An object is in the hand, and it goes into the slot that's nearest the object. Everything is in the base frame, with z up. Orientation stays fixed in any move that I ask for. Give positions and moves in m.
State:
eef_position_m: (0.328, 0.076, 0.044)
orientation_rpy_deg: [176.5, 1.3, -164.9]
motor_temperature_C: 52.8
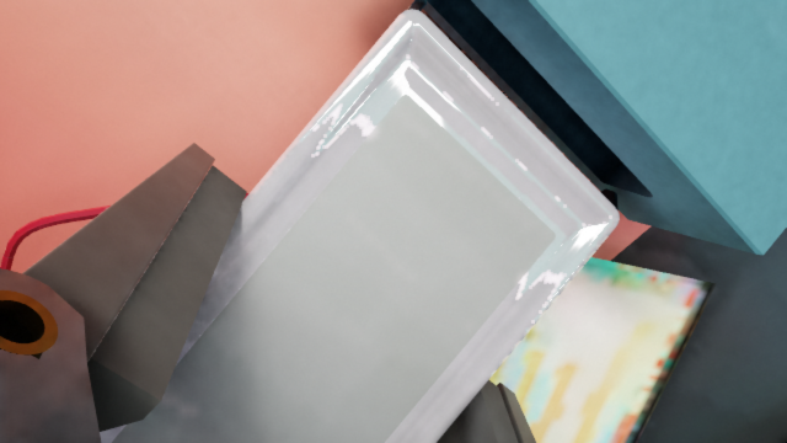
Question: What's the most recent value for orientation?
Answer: [176.5, 1.3, -164.9]
